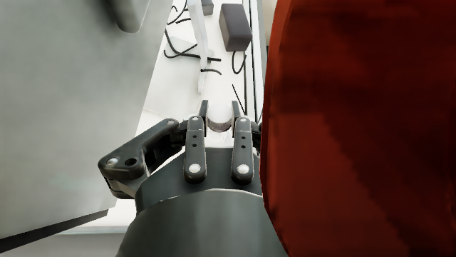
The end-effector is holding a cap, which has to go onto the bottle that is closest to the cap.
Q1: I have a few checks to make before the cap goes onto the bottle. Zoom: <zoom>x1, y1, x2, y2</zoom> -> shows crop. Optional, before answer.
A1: <zoom>170, 80, 270, 180</zoom>
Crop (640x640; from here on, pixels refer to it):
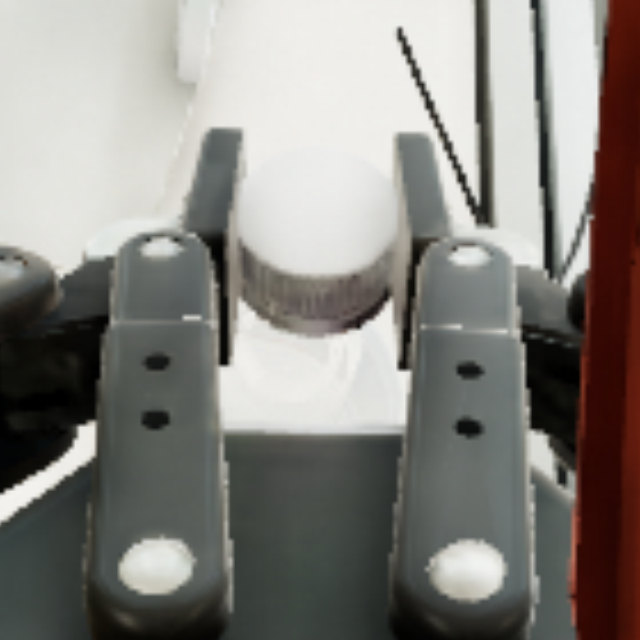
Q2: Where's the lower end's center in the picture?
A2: (315, 267)
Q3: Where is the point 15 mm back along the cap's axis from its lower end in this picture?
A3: (317, 212)
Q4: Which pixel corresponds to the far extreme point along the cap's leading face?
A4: (339, 203)
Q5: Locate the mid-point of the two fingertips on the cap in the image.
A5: (317, 182)
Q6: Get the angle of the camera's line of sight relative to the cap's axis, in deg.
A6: 34°
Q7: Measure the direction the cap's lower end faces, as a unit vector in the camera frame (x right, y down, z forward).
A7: [-0.06, 0.52, 0.85]
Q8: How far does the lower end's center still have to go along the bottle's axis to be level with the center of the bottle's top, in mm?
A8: Can't tell exactly from this far: about 20 to 42 mm. A closer look would help.
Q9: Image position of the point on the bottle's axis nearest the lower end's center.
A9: (315, 268)
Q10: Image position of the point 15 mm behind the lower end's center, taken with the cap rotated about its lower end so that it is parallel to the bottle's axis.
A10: (327, 231)
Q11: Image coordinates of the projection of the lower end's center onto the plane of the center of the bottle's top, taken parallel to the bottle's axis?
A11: (292, 333)
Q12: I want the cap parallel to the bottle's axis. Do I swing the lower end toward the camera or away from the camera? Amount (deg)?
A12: away, 10°
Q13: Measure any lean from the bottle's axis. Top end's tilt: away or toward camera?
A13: away
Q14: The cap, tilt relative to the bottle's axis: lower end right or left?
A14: right
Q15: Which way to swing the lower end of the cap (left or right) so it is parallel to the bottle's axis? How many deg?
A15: left, 9°
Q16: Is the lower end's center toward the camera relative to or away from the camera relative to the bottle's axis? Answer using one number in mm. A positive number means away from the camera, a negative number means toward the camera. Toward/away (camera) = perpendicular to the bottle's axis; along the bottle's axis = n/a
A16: +0.2
